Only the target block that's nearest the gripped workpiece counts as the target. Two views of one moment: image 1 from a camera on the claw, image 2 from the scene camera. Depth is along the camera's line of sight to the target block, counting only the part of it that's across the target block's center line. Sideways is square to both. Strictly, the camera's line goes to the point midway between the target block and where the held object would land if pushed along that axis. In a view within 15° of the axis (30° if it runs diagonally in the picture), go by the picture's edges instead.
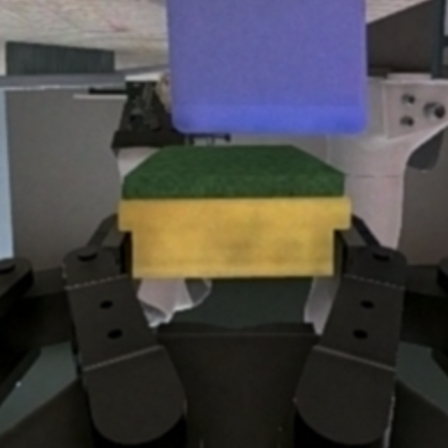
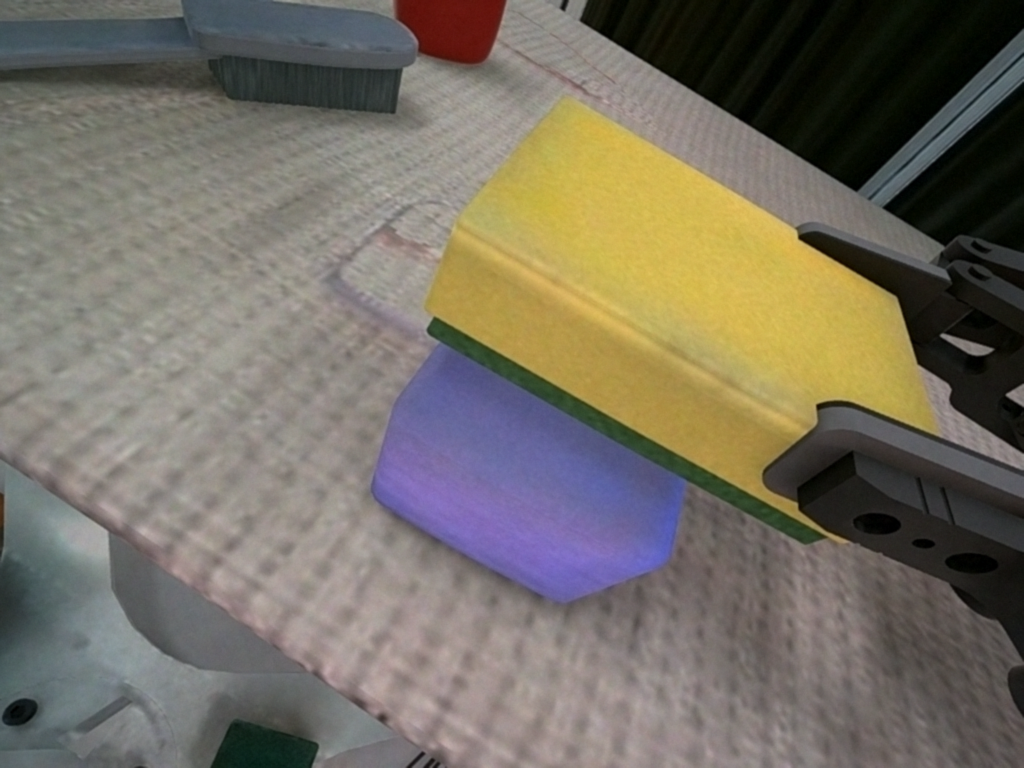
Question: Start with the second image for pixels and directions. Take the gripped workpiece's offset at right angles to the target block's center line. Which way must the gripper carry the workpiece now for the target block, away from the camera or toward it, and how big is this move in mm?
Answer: Toward the camera, 15.8 mm.
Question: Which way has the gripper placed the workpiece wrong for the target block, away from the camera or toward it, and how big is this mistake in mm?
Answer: Away from the camera, 15.8 mm.
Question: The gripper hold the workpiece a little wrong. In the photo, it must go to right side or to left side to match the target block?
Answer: Left side
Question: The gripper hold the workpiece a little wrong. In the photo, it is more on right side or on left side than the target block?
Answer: Right side
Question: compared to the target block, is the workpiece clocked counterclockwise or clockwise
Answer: counterclockwise
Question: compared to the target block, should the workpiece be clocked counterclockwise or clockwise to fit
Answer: clockwise
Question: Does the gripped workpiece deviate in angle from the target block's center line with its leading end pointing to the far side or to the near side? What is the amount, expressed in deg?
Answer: 1° to the far side
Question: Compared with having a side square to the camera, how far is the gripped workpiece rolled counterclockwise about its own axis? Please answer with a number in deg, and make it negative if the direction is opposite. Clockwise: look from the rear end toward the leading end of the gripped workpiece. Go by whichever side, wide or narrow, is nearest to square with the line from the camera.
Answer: 17
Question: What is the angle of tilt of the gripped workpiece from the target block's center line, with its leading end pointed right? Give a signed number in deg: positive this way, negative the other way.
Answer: -1
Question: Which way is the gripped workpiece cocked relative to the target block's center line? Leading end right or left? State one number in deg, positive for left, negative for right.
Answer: 1
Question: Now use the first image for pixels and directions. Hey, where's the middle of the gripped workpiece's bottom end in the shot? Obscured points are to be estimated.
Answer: [230, 156]
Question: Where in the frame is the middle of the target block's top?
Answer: [261, 129]
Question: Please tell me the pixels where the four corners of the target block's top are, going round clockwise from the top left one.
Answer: [184, 124], [318, 125], [371, 136], [176, 134]
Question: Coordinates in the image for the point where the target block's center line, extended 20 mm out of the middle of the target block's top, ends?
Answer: [260, 175]
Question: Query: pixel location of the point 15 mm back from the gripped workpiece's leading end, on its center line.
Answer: [230, 192]
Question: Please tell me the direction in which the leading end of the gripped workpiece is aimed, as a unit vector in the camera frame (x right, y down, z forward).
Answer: [-0.01, -1.00, -0.08]
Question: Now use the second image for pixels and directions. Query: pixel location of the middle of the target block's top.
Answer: [578, 382]
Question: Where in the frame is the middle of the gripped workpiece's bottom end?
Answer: [644, 345]
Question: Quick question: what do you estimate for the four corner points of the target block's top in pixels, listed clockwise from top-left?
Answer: [514, 252], [706, 367], [671, 571], [390, 405]
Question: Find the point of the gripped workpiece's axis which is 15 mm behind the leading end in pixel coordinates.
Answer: [679, 306]
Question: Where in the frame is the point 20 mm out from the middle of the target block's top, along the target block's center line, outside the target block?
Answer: [618, 332]
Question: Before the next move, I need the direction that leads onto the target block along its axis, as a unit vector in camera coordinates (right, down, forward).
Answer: [-0.34, 0.56, 0.75]
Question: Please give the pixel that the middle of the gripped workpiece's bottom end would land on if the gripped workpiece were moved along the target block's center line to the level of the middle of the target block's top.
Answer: [623, 368]
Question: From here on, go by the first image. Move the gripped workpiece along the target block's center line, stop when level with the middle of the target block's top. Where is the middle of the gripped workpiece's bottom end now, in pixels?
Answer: [230, 130]
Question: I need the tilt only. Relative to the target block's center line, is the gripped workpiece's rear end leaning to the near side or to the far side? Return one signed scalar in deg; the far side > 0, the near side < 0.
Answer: 0
